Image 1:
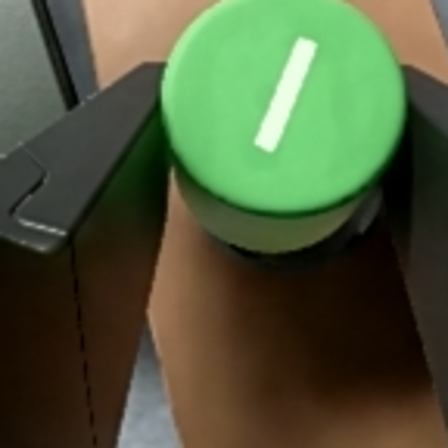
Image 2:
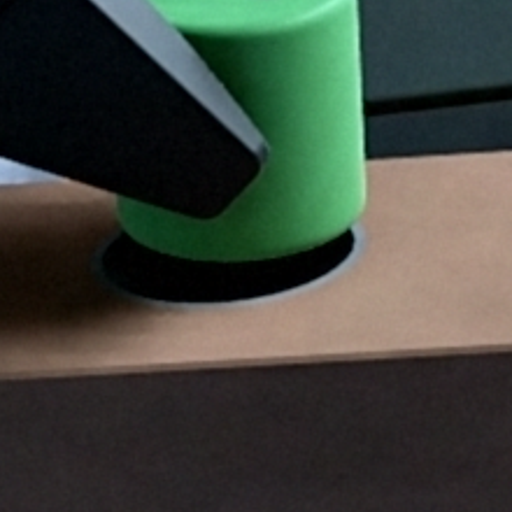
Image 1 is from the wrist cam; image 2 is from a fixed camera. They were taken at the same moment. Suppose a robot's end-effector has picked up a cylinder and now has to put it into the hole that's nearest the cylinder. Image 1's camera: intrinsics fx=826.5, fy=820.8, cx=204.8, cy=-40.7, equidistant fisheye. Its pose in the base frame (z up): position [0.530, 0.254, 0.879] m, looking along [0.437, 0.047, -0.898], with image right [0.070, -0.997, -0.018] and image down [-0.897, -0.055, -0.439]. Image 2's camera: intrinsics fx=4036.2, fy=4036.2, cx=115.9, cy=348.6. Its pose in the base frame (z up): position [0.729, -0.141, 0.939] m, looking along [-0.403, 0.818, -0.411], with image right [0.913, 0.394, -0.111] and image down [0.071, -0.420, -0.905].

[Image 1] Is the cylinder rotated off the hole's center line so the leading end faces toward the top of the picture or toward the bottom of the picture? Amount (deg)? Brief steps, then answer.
Leading end at (270, 157)
20 mm back along its center line: (281, 116)
If it were straight, that would be at (280, 123)
The difference has a component of 7.4 px toward the top of the picture
At about 7.84 px/mm, that's 7.4 / 7.84 = 0.9 mm
Its back end leans asin(0.9 / 20) = 3° that way, so its leading end points toward the bottom of the picture
Final answer: Down, 3°

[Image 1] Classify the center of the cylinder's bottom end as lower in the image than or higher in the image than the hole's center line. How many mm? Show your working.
Leading end at (270, 157), hole at (289, 169)
Gap along the axis ≈ 3.3 mm
Pushed straight in, it lands at (269, 162)
Its miss has a component of 6.9 px toward the top of the picture
Scale that way ≈ 6.5 px/mm
Offset = 6.9 / 6.5 = 1.1 mm
Final answer: Higher, 1.1 mm

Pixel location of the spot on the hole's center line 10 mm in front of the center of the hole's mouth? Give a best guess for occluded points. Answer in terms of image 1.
(294, 154)

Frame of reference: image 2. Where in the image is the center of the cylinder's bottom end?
(241, 214)

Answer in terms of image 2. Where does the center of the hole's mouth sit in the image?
(227, 250)

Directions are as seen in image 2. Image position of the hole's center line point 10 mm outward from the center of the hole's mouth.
(219, 169)

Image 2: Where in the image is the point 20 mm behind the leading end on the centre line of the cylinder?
(231, 51)

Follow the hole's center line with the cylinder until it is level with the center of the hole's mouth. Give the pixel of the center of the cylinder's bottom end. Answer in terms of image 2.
(244, 240)
